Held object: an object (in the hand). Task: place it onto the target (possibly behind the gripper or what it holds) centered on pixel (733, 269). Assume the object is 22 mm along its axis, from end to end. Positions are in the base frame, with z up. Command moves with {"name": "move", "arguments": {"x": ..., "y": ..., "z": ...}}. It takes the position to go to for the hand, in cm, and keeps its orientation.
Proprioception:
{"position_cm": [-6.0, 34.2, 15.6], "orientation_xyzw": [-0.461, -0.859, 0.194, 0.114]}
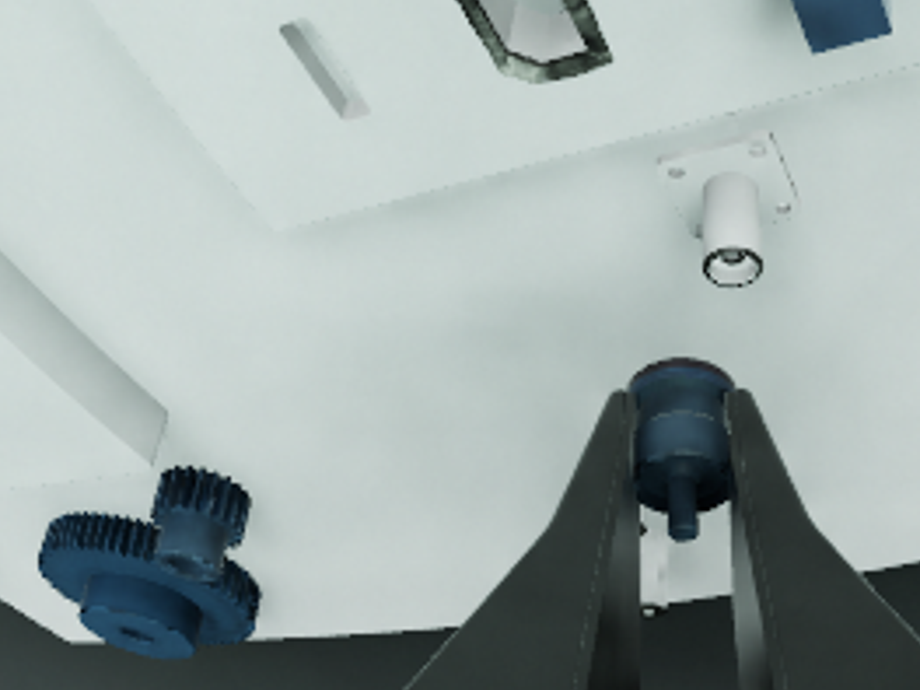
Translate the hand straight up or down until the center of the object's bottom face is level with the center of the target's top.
{"name": "move", "arguments": {"x": -6.0, "y": 34.2, "z": 13.6}}
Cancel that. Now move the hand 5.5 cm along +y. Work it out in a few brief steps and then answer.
Now at [-6.0, 34.2, 15.6]
Move by [0.0, 5.5, 0.0]
x: -6.0 + 0.0 = -6.0
y: 34.2 + 5.5 = 39.7
z: 15.6 + 0.0 = 15.6
Answer: {"name": "move", "arguments": {"x": -6.0, "y": 39.7, "z": 15.6}}
